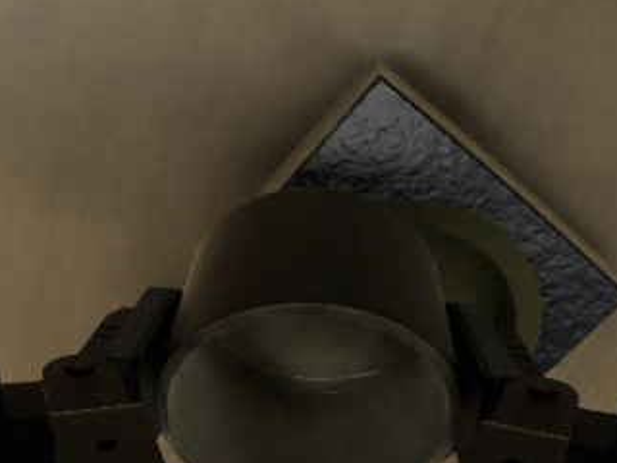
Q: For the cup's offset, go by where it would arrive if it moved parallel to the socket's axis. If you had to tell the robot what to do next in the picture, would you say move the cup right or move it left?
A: I'd say move it right.

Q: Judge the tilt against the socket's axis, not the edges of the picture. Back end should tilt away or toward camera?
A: toward

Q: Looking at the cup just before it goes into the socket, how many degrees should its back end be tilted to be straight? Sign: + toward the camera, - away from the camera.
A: +9°

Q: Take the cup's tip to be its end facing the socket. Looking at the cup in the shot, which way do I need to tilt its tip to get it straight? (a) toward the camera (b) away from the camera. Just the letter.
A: b

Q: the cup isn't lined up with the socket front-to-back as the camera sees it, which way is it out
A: forward, toward the camera

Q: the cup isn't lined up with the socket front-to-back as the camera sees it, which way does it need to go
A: back, away from the camera

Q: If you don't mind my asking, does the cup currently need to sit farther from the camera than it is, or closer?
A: farther
